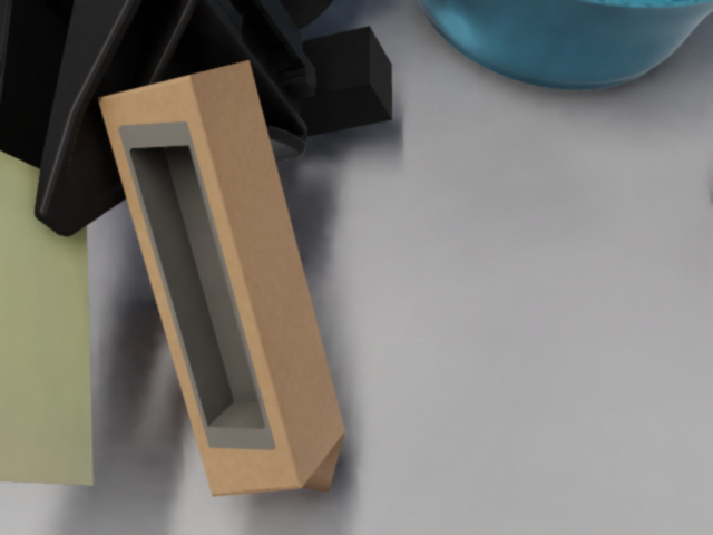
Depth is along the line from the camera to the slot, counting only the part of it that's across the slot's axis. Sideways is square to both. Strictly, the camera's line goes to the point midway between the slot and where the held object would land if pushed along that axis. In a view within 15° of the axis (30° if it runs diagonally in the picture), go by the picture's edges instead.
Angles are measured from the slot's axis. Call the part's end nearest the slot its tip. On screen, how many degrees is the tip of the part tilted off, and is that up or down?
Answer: 24.2°, down

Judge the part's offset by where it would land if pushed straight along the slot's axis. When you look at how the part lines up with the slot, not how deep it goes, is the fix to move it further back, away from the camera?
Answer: No
